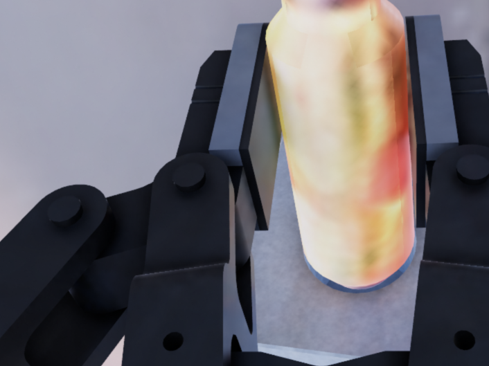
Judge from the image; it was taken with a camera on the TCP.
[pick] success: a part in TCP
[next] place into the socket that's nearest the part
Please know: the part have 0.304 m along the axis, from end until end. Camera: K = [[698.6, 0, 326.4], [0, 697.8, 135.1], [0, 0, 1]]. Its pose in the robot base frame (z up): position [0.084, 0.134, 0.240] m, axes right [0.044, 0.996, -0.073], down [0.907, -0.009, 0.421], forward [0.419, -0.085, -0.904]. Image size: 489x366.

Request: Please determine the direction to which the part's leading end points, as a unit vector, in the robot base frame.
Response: [0.95, 0.03, -0.32]
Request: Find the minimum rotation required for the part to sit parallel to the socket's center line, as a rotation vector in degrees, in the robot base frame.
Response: [0, 4, 1]
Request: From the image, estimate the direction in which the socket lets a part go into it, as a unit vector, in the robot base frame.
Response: [0.92, 0.05, -0.38]
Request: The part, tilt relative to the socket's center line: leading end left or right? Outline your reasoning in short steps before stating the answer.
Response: Leading end at [360, 259]
50 mm back along its center line: [345, 114]
If it were straight, that would be at [340, 127]
The difference has a component of 6.6 px right
At about 4.82 px/mm, that's 6.6 / 4.82 = 1.4 mm
Its rear end leans asin(1.4 / 50) = 2° that way, so its leading end points left
So: left
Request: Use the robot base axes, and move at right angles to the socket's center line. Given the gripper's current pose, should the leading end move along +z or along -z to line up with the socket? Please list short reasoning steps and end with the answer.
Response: Move right ≈ 0.3 mm, along [-0.10, 0.99, -0.11]
Move to the far side ≈ 7.1 mm, along [-0.37, -0.14, -0.92]
z: 0.3 × -0.11 + 7.1 × -0.92 = -6.6 mm
So: -z
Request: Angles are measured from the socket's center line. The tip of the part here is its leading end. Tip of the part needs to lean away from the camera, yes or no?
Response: Yes
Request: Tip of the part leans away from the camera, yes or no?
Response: No
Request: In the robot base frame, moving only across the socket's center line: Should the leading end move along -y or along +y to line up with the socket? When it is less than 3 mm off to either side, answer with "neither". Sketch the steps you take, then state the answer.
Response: Move right ≈ 0.3 mm, along [-0.10, 0.99, -0.11]
Move to the far side ≈ 7.1 mm, along [-0.37, -0.14, -0.92]
y: 0.3 × 0.99 + 7.1 × -0.14 = -0.7 mm
So: neither
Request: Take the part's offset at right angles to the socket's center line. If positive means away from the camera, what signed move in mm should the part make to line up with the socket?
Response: +7.1 mm
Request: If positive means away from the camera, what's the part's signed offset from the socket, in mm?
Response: -7.1 mm
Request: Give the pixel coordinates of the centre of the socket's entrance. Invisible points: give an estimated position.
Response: [359, 241]
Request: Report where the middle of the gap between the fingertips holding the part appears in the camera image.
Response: [341, 75]
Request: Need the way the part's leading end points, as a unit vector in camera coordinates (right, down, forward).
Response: [0.10, 0.73, 0.68]
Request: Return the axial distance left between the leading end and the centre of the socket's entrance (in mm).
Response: 2.2
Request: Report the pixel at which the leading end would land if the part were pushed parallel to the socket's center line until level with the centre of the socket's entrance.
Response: [361, 263]
